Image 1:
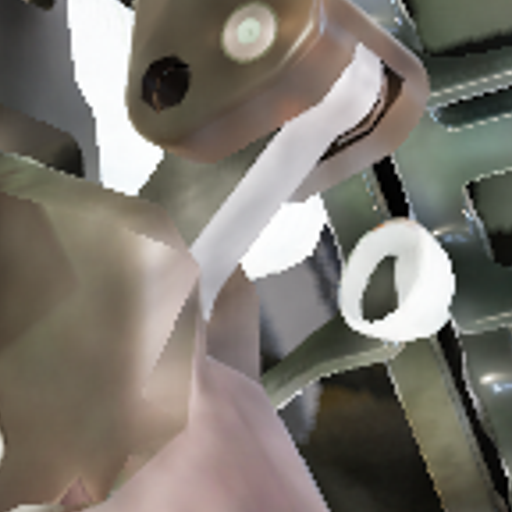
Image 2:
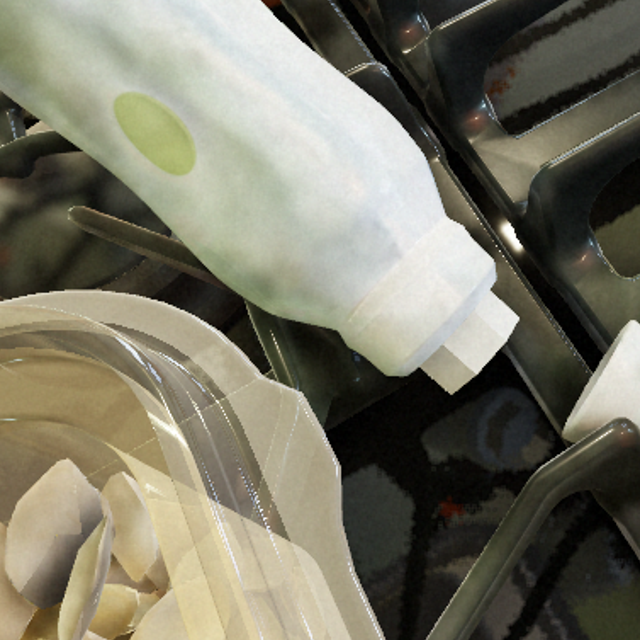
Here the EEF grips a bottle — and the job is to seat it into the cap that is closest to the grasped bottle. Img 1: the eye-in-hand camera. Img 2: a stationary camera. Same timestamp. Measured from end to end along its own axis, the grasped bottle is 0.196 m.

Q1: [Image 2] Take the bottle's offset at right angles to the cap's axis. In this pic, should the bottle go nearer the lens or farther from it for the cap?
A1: Nearer
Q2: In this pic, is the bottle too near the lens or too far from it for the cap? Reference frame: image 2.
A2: Too far
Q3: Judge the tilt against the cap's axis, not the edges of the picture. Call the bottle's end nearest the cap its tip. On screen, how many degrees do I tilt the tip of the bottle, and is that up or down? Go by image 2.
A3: 11°, up
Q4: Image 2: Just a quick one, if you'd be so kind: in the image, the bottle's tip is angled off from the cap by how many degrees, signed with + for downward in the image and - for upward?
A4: +11°
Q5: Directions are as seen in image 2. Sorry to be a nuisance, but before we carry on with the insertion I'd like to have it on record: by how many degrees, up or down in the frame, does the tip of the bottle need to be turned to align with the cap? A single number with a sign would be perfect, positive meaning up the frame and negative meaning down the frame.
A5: +11°
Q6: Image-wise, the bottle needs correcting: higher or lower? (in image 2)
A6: Higher
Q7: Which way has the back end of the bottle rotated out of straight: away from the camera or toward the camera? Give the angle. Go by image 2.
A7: Toward the camera, 16°
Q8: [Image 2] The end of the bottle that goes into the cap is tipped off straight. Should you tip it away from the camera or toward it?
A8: toward
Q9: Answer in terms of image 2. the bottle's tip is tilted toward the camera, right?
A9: no
